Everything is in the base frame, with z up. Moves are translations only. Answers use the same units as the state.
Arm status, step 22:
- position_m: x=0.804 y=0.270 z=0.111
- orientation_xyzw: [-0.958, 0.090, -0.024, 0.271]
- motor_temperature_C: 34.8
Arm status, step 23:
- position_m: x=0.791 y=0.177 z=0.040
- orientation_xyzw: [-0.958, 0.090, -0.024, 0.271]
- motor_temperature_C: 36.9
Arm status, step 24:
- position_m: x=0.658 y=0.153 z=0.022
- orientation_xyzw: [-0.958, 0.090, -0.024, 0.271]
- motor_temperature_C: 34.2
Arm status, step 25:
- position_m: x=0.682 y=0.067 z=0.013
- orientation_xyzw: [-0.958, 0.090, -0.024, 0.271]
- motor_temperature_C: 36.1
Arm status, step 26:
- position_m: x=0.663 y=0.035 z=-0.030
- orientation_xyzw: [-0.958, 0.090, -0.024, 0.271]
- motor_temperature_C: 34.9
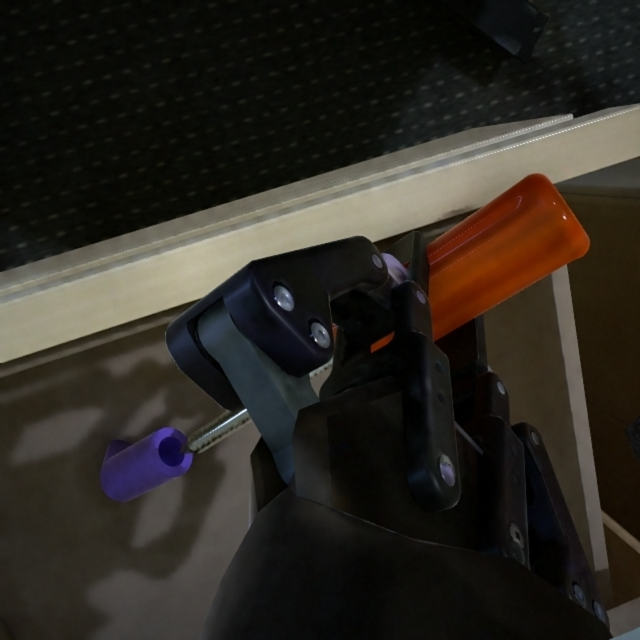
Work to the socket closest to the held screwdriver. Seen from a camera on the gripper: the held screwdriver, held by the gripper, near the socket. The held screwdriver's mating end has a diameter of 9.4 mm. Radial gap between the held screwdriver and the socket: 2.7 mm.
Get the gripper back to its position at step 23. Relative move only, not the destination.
x=0.128 y=0.142 z=0.070

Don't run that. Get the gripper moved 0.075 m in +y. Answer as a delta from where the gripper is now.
x=0.000 y=0.075 z=0.000

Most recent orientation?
[-0.958, 0.090, -0.024, 0.271]
